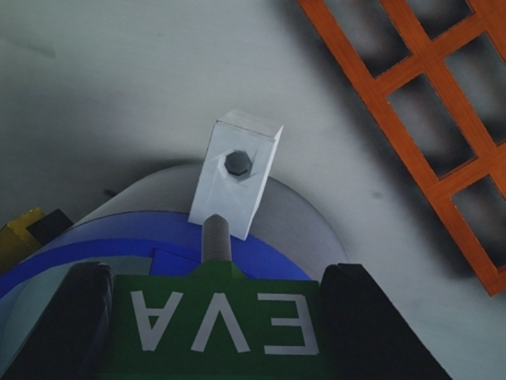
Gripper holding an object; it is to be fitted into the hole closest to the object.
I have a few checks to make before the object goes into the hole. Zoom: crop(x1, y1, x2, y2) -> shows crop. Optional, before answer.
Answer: crop(110, 110, 300, 300)
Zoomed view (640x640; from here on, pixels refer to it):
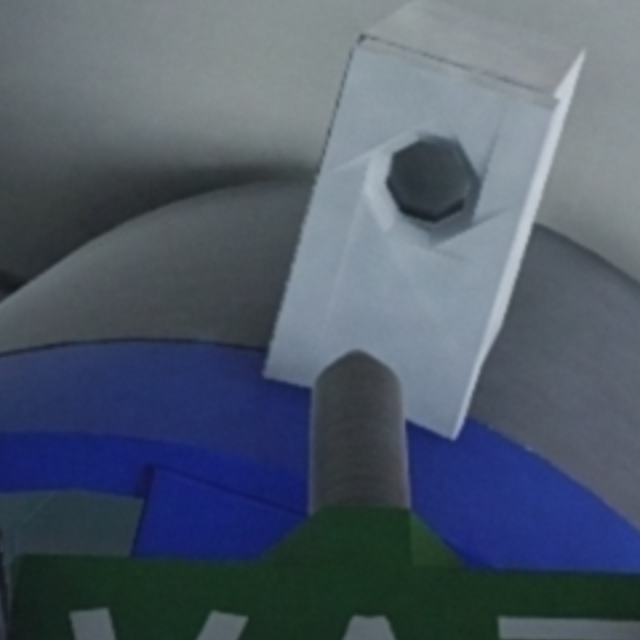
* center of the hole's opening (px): (420, 189)
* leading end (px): (356, 362)
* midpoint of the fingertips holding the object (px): (359, 633)
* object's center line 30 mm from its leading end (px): (361, 621)
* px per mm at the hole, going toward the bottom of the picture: 11.6
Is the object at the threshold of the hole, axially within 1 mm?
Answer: no
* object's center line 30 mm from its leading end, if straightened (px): (240, 528)
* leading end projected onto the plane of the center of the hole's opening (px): (440, 241)
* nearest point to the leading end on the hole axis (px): (330, 297)
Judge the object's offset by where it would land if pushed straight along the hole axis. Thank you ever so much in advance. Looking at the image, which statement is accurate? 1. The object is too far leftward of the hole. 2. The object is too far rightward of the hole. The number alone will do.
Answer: 2
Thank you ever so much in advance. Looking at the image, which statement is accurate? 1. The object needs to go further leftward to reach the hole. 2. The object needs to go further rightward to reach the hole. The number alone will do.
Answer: 1
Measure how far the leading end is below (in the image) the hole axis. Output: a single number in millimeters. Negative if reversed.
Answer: +4.5
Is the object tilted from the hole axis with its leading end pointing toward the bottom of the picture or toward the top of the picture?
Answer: up
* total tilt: 16 degrees
